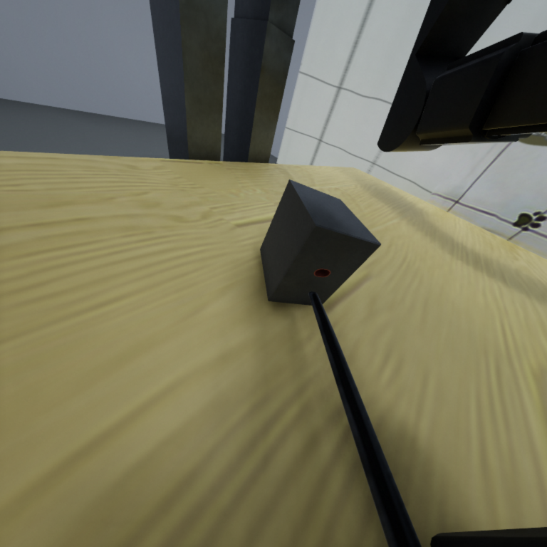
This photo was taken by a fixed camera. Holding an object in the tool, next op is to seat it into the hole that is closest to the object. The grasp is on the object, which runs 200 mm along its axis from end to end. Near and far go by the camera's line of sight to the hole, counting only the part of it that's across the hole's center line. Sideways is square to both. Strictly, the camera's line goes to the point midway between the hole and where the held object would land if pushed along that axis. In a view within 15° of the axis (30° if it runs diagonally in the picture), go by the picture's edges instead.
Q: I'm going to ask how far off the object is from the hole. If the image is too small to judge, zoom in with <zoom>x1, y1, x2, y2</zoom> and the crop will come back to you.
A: <zoom>240, 250, 360, 370</zoom>
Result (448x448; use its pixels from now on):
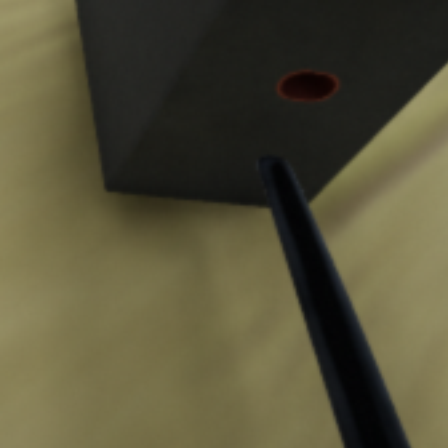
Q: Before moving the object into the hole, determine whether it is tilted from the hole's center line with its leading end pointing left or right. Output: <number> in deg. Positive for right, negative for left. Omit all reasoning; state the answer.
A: 1
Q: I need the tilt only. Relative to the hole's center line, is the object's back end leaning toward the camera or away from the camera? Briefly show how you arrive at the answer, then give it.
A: If it were straight, the object would be seen about 57° from end-on
It's seen about 54° from end-on
Its back end leans 57 - 54 = 3° toward the camera, so its leading end points away from the camera
Final answer: toward
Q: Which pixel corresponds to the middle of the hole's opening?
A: [308, 86]
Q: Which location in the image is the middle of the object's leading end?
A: [270, 157]
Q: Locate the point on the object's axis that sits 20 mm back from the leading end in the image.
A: [325, 311]
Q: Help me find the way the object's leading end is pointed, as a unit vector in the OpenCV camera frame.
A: [-0.12, -0.70, 0.71]
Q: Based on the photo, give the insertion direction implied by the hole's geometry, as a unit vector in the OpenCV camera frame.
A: [-0.15, -0.73, 0.67]
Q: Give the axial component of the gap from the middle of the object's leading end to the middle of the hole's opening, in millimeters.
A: 5.7 mm
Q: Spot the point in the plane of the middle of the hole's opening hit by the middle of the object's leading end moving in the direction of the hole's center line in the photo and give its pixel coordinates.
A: [257, 121]
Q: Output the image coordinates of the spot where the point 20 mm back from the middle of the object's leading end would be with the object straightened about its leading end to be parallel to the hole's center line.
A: [330, 315]
